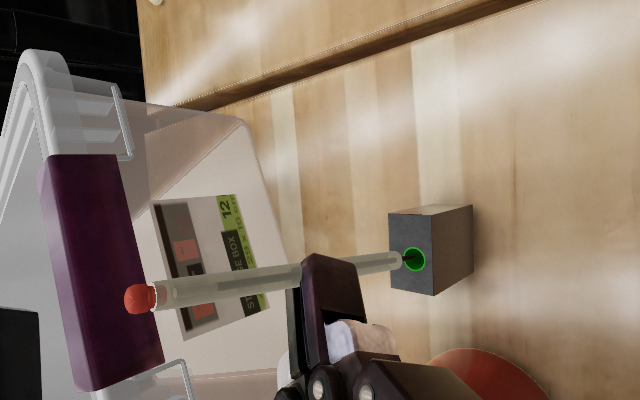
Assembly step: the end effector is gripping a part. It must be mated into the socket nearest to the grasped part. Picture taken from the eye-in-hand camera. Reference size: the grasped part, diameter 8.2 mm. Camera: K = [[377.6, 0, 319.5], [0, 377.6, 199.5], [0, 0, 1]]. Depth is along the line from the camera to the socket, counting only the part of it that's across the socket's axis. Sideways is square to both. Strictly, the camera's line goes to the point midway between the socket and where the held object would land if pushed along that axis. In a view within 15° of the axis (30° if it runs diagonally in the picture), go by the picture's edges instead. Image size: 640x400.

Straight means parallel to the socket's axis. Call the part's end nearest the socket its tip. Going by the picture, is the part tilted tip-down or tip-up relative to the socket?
tip-down
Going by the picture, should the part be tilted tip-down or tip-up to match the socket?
tip-up
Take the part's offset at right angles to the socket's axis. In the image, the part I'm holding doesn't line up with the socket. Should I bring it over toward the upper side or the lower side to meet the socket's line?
lower
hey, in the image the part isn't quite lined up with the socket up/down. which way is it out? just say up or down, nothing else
up
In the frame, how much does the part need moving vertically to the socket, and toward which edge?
0.7 mm, toward the bottom edge
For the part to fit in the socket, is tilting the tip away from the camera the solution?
Yes
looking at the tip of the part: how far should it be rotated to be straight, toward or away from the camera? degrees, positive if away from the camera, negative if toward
+1.6°
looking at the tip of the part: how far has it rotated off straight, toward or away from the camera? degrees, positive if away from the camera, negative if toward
-1.6°
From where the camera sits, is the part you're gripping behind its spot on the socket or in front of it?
In front
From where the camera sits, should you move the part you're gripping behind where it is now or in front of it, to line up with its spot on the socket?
Behind
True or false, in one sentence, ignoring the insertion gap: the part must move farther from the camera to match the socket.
True, it must move farther from the camera.
